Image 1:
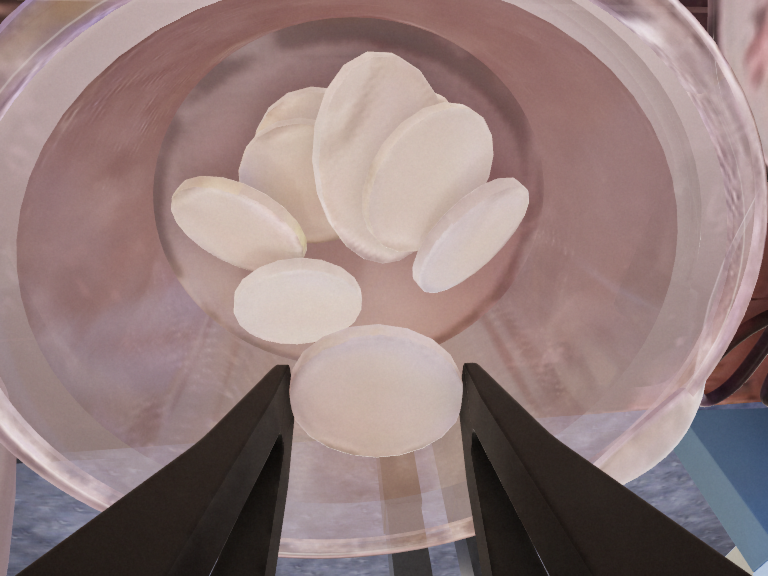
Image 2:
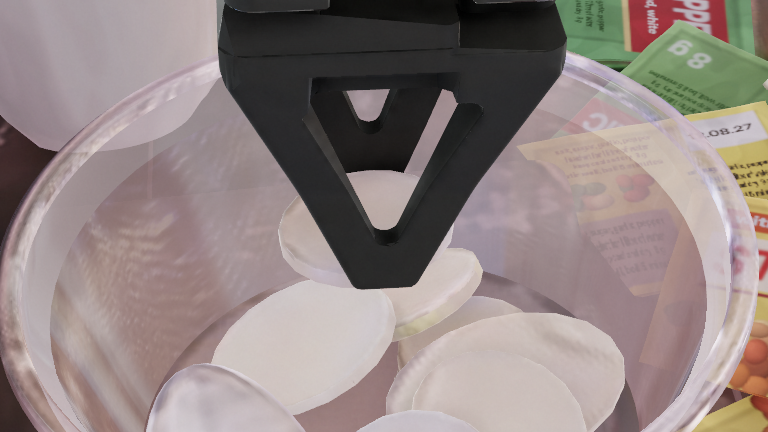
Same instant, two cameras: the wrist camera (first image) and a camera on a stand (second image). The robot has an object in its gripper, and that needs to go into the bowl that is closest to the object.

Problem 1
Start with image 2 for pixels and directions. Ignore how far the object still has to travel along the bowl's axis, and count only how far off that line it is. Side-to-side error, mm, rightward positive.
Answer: -1.4 mm
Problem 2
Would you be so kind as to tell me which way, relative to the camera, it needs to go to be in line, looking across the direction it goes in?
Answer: Away from the camera
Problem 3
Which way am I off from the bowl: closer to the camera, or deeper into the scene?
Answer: Closer to the camera.
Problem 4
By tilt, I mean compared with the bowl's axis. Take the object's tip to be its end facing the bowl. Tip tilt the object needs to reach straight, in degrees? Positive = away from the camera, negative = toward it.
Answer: +3°
